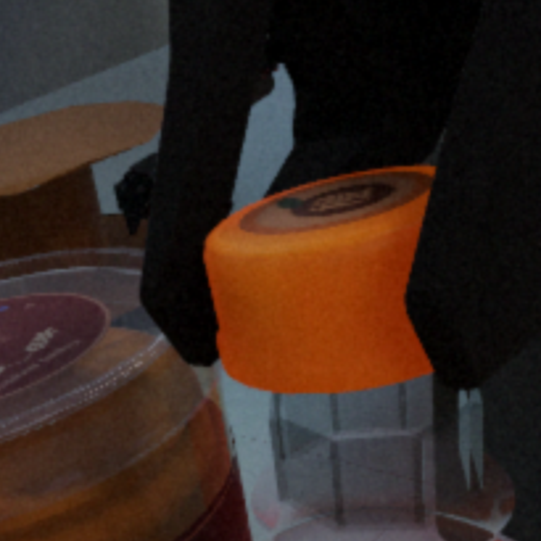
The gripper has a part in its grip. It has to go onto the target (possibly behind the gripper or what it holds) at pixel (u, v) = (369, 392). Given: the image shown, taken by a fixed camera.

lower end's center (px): (352,334)
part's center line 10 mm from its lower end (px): (340,255)
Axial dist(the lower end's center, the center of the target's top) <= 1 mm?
no
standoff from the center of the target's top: 9.3 mm
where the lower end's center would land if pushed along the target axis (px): (357,401)
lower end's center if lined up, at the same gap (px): (364,326)
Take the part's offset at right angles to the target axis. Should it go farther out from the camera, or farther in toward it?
Farther out from the camera, 2.1 mm.
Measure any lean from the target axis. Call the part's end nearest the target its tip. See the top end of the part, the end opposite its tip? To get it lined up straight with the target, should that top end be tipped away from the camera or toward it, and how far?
Toward the camera, 3 degrees.
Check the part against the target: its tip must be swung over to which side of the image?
Left
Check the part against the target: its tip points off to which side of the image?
Right
